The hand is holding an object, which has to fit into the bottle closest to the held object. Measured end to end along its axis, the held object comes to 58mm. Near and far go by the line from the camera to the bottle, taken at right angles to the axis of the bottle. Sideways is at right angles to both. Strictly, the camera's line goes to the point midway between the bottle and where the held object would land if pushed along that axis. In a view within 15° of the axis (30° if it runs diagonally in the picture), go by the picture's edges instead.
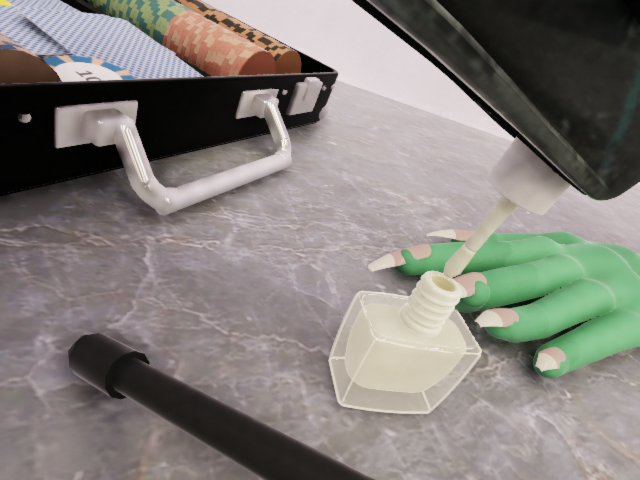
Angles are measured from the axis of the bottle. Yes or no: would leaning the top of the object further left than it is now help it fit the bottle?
yes
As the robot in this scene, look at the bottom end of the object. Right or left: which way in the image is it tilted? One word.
left
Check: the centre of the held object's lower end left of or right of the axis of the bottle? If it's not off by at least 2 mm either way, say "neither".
neither
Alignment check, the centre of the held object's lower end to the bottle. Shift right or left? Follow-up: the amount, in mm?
Right, 0.3 mm
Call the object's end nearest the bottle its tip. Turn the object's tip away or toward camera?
away
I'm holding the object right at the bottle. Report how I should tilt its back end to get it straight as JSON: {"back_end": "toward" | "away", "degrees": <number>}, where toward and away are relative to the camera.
{"back_end": "toward", "degrees": 3}
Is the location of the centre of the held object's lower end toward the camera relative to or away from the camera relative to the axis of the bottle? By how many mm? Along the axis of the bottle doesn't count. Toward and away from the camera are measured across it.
Away, 0.4 mm
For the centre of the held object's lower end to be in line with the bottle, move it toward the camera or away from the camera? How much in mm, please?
Toward, 0.4 mm
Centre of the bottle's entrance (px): x=443, y=283
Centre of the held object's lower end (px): x=447, y=275
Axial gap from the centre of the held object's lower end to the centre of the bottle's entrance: 2.3 mm
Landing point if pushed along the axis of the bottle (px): x=442, y=281
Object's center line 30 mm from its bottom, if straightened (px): x=512, y=180
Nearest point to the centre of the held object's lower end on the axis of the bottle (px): x=447, y=276
